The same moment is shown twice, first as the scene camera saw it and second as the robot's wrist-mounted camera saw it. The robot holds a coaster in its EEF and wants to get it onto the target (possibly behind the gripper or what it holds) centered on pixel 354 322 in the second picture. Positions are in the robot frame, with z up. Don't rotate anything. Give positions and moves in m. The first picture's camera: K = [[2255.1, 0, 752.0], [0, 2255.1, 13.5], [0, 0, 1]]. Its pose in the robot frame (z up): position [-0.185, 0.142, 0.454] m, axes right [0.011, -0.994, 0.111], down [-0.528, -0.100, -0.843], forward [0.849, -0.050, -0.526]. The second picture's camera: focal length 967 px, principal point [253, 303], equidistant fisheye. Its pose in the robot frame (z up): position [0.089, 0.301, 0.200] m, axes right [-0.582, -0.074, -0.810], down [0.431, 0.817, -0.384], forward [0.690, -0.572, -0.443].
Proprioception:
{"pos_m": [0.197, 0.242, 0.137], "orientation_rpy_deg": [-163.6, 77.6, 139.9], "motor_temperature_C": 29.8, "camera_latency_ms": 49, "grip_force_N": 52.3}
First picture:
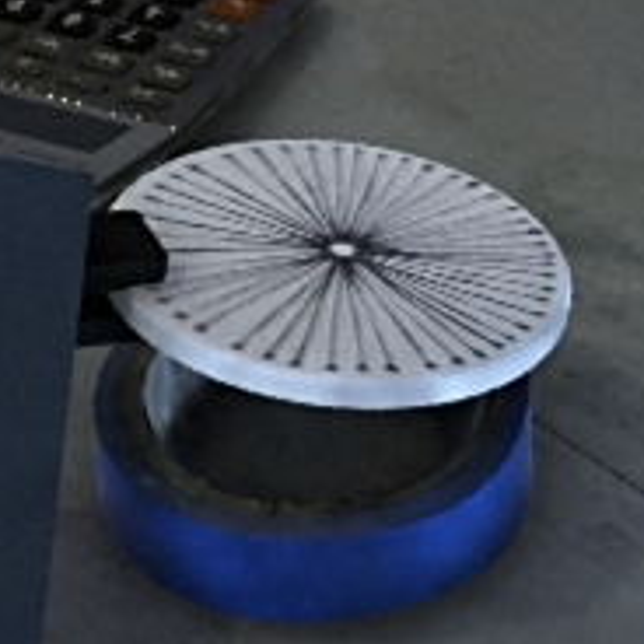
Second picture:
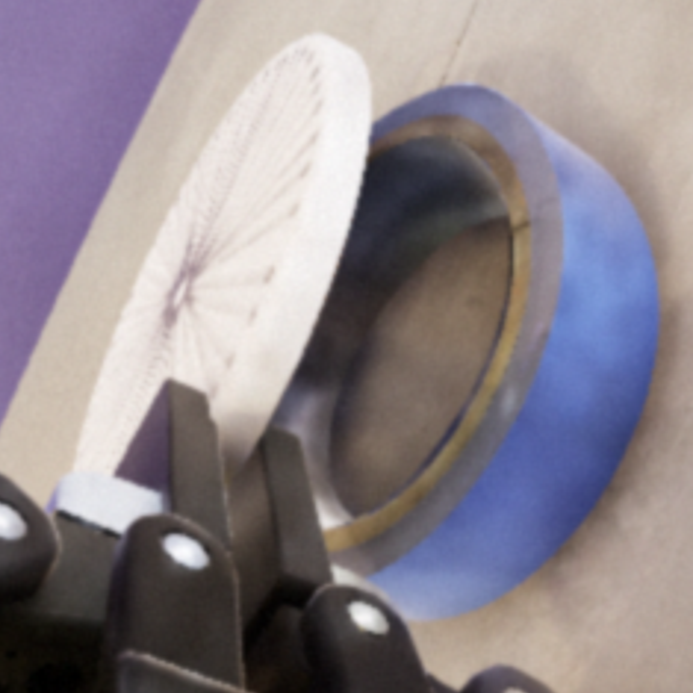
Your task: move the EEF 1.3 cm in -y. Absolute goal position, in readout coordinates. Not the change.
[0.197, 0.229, 0.137]
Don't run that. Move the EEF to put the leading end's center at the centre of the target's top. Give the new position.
[0.181, 0.244, 0.118]
